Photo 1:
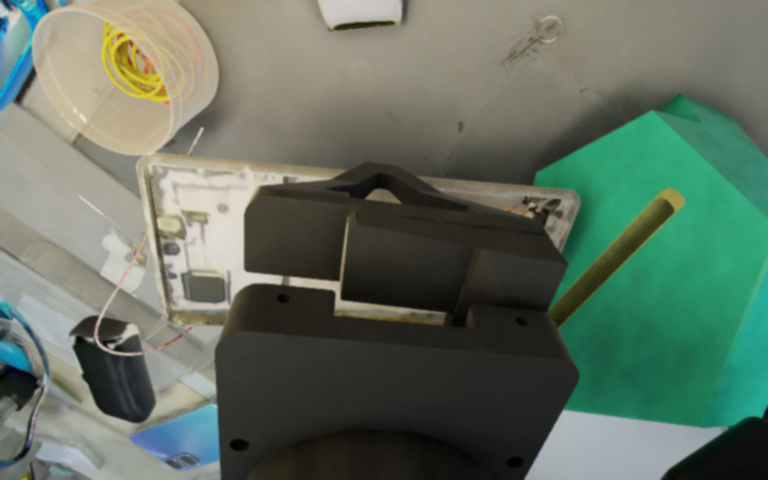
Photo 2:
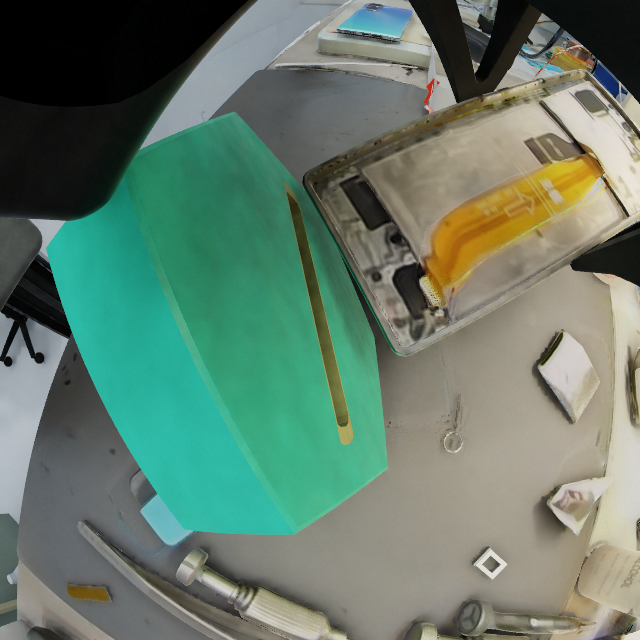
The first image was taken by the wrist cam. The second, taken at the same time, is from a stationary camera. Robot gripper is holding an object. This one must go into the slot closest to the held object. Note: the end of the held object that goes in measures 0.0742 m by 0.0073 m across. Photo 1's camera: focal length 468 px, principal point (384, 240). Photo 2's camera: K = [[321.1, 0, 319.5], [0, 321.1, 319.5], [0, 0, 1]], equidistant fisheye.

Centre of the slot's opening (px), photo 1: (600, 271)
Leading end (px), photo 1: (552, 268)
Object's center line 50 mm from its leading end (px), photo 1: (440, 262)
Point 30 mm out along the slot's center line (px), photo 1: (540, 265)
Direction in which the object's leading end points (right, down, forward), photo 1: [0.99, 0.06, 0.15]
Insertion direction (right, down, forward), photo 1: [0.92, 0.09, 0.37]
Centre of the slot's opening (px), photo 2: (314, 293)
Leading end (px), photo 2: (343, 260)
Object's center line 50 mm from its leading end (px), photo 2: (469, 197)
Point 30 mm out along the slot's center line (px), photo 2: (414, 253)
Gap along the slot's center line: 7.9 mm
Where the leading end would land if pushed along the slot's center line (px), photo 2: (322, 269)
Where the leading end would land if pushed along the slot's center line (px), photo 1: (566, 269)
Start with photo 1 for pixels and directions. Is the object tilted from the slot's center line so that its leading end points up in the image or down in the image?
Up
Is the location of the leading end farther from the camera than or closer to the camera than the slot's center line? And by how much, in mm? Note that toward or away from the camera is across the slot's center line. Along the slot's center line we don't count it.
Farther, 18.3 mm
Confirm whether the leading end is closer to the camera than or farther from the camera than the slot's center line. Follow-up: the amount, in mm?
Farther, 18.3 mm
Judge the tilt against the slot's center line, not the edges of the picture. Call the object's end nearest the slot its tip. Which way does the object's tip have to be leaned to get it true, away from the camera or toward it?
Away
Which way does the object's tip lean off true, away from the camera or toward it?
Toward
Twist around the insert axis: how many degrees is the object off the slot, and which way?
13°, counterclockwise
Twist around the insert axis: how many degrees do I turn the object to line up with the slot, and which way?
13°, clockwise
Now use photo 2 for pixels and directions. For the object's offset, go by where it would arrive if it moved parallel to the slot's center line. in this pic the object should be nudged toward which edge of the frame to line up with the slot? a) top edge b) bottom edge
b
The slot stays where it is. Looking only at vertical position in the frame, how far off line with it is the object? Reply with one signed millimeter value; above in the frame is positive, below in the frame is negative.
+5.7 mm
